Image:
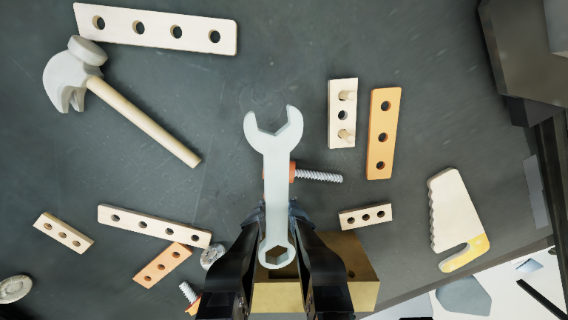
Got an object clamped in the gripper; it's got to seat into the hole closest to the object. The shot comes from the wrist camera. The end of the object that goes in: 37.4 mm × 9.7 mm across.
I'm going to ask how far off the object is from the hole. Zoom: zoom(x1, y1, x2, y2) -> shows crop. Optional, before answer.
zoom(180, 100, 400, 320)
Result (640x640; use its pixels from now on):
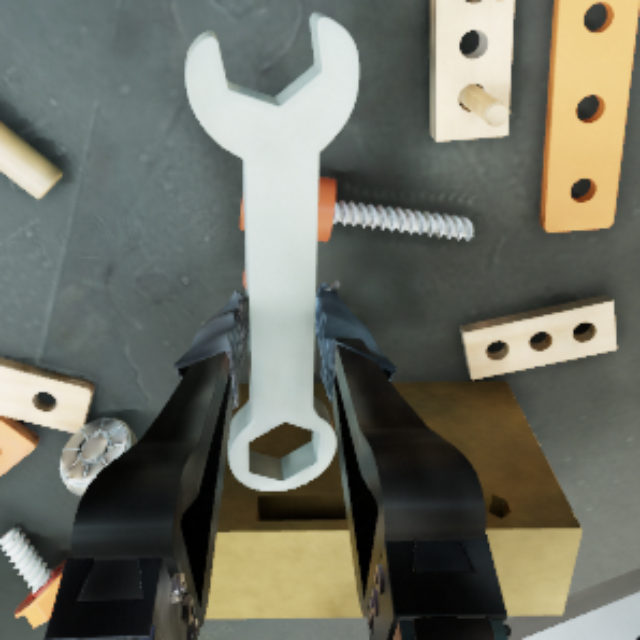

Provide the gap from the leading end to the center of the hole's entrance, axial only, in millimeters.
20.7 mm

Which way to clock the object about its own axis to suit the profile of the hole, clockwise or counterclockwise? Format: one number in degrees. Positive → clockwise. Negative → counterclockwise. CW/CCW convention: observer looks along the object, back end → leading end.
10

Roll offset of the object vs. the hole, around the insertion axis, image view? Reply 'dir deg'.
ccw 10

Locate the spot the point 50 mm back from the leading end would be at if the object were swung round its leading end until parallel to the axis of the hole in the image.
[280, 365]

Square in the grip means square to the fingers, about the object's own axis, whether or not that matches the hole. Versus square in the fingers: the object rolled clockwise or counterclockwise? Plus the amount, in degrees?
counterclockwise, 10°

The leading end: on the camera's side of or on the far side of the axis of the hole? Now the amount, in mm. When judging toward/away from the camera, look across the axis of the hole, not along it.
camera's side, 5.1 mm

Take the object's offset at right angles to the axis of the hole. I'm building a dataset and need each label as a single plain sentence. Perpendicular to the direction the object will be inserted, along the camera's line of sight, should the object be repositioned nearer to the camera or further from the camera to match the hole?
It should be repositioned further from the camera.

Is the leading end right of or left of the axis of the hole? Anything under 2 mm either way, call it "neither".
left

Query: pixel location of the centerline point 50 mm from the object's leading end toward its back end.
[280, 371]

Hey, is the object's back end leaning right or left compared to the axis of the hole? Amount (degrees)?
0°

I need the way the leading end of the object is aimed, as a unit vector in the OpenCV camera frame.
[-0.01, 0.92, 0.39]

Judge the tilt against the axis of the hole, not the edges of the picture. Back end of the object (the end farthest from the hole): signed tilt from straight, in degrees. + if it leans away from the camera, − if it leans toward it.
-3°

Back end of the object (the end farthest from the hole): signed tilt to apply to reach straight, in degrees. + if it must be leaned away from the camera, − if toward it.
3°

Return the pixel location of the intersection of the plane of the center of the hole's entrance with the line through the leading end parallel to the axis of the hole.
[282, 520]

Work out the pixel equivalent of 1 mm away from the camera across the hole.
2.4

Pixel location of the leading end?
[282, 478]

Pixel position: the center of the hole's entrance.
[306, 507]
